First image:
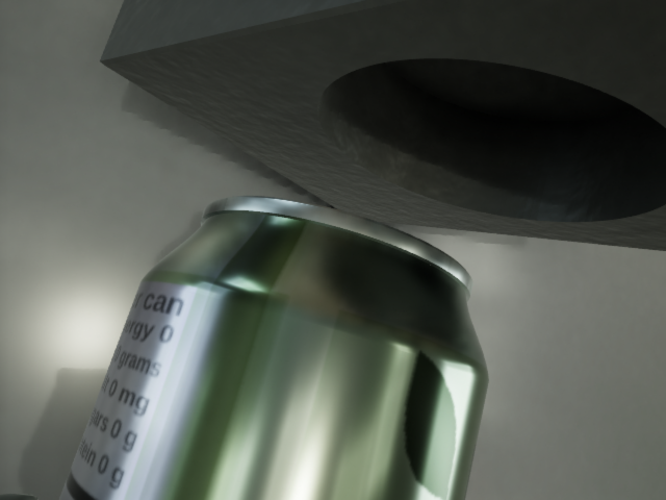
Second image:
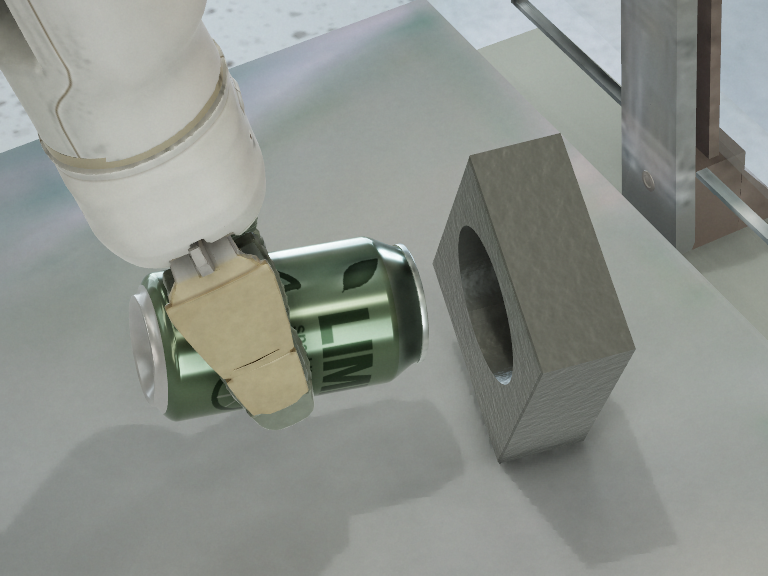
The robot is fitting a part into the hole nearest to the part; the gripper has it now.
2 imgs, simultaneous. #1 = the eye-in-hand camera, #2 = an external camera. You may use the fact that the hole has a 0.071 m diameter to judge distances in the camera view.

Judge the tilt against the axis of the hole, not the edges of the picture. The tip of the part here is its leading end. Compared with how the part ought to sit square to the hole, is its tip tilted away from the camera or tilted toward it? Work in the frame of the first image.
Away from the camera
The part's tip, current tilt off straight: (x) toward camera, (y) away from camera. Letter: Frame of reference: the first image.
y
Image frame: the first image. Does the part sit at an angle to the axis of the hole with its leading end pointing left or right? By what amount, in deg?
Left, 1°
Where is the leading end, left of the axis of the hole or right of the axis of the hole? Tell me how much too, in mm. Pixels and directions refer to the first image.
Left, 23.2 mm
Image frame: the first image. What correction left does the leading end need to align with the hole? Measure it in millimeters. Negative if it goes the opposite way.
-23.2
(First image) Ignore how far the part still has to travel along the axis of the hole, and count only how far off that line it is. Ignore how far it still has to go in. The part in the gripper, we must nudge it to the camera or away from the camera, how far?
Away from the camera, 2.0 mm.
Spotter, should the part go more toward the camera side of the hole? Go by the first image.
No
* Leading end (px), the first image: [336, 253]
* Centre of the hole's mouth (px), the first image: [484, 159]
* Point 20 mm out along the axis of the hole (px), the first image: [459, 252]
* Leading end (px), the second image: [410, 303]
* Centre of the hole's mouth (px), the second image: [485, 305]
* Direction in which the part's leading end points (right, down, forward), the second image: [0.96, -0.17, 0.24]
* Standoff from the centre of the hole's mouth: 27.1 mm
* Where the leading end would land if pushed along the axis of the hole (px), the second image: [469, 288]
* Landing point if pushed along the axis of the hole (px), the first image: [374, 127]
